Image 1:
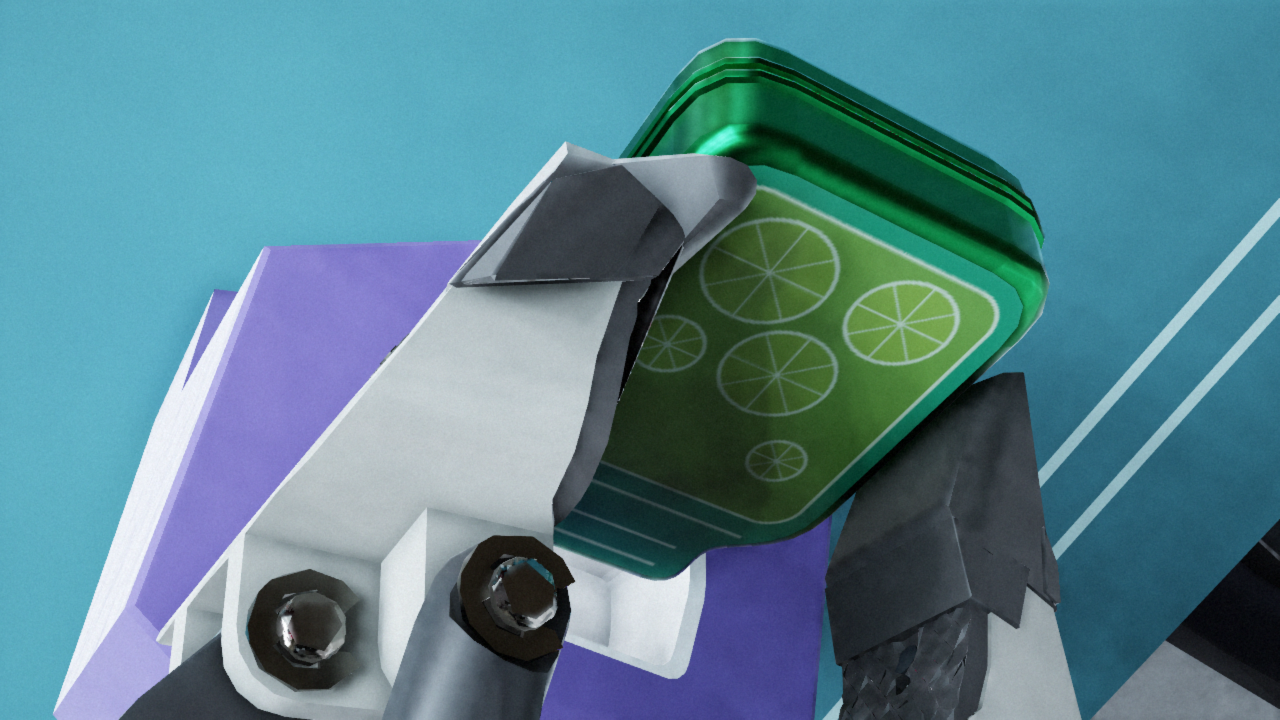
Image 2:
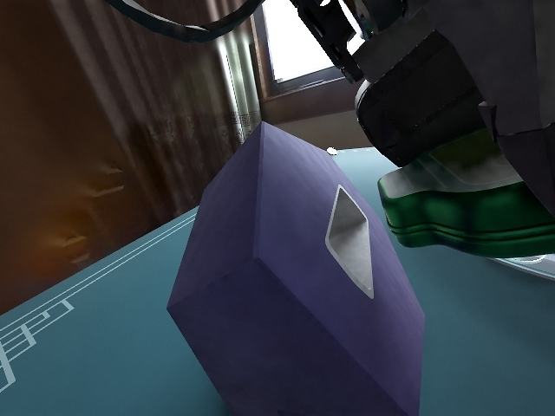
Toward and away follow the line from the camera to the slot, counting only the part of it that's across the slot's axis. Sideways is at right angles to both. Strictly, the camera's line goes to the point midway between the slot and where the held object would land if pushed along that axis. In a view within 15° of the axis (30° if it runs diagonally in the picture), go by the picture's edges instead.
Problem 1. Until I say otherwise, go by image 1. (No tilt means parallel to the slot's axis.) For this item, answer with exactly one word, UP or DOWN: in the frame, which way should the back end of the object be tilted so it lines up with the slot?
DOWN

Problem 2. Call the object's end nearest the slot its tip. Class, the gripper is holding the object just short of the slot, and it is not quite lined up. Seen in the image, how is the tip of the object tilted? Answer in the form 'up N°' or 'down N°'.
down 7°

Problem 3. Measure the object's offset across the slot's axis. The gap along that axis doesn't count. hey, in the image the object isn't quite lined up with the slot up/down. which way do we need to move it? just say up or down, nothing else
up

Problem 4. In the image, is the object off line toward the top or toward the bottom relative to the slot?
Toward the bottom

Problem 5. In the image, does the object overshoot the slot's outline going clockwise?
No.

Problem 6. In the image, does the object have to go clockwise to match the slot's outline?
Yes.

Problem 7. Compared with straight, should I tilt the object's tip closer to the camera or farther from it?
Farther from the camera.

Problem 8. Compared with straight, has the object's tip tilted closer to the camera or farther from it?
Closer to the camera.
